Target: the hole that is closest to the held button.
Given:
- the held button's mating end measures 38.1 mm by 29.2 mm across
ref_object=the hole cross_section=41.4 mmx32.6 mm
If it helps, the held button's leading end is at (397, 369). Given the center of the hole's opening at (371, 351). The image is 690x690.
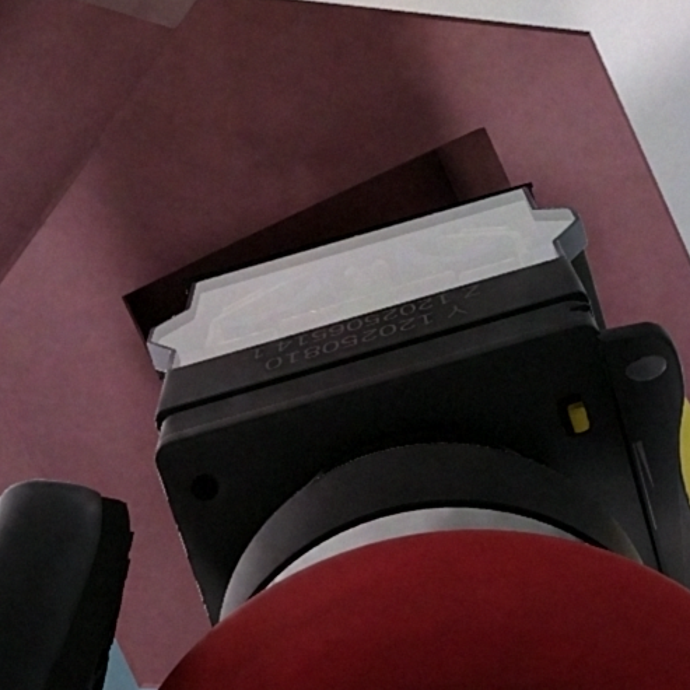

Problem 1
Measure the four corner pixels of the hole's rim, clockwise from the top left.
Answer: (120, 294), (484, 124), (610, 405), (255, 584)
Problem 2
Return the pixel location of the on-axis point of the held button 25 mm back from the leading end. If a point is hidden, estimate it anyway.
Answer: (413, 480)
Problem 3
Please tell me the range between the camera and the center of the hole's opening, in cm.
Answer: 16.7 cm
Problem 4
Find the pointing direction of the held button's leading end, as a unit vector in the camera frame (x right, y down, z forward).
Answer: [-0.02, -0.23, 0.97]
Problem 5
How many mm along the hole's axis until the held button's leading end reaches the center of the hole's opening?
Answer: Unclear when looking along the axis: roughly 9 to 26 mm. A side view would help.
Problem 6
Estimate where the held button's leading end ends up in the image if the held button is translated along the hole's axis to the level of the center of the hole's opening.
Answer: (375, 355)
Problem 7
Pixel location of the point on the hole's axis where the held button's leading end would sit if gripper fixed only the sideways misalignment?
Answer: (393, 365)
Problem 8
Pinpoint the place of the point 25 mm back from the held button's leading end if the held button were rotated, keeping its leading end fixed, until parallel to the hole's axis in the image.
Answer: (456, 405)
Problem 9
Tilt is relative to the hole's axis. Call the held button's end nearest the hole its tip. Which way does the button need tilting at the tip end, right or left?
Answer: Left
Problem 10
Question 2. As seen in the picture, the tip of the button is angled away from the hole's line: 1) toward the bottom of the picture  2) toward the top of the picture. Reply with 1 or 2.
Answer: 2
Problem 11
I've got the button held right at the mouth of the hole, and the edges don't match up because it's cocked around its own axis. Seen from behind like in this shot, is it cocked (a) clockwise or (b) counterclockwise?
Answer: a
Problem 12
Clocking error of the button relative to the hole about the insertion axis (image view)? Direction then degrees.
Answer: CW 7.1 deg
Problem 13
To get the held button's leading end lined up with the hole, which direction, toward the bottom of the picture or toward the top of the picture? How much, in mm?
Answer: 0.4 mm up
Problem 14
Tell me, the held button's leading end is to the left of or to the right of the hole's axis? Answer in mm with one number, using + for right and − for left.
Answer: 0.5
